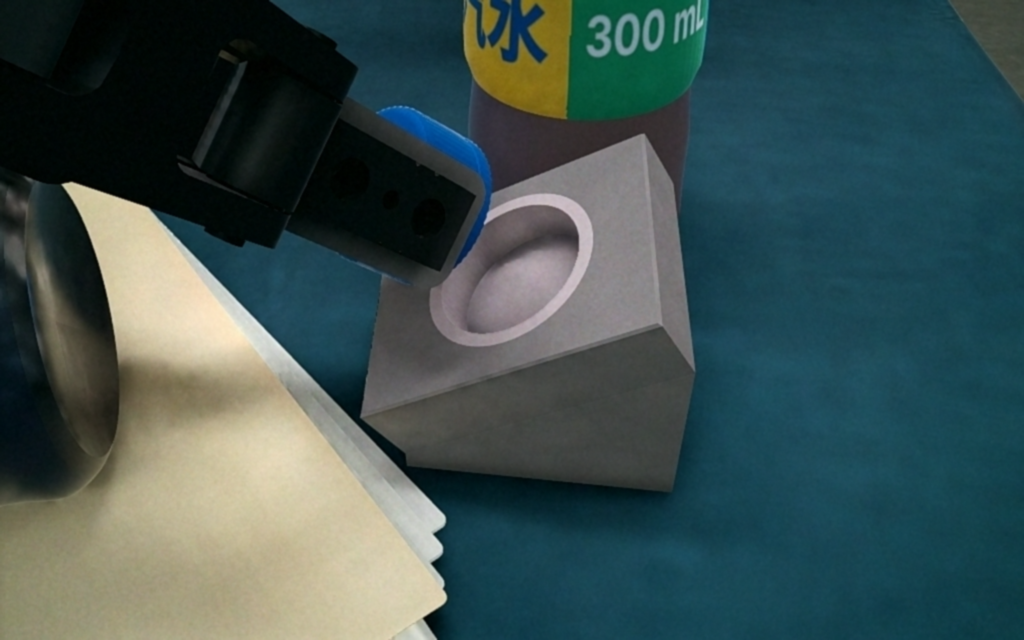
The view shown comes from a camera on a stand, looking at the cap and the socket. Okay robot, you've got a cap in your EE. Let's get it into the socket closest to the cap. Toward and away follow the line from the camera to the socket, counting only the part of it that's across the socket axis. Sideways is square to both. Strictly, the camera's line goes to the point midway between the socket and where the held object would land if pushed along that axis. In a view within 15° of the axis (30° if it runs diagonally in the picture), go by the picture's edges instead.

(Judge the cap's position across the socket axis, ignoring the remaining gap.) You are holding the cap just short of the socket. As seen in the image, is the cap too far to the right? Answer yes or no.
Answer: No
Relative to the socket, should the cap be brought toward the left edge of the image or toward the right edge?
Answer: It should be brought toward the right edge.
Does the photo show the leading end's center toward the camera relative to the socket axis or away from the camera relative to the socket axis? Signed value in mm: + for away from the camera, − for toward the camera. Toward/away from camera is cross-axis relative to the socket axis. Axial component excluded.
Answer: +9.7
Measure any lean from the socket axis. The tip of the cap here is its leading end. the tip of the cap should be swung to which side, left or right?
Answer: left
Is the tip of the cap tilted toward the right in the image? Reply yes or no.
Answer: yes
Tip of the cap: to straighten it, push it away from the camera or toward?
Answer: Toward
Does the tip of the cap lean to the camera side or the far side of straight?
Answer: It leans to the far side, by 7°.
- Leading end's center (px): x=434, y=211
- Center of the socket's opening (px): x=508, y=266
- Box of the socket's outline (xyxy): [441, 205, 579, 333]
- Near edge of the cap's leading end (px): x=471, y=250
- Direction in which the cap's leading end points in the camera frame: [0.65, 0.26, 0.71]
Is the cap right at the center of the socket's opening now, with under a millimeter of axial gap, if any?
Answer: No
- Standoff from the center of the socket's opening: 15.0 mm
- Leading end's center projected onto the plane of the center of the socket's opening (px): x=474, y=256
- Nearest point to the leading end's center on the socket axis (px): x=468, y=220
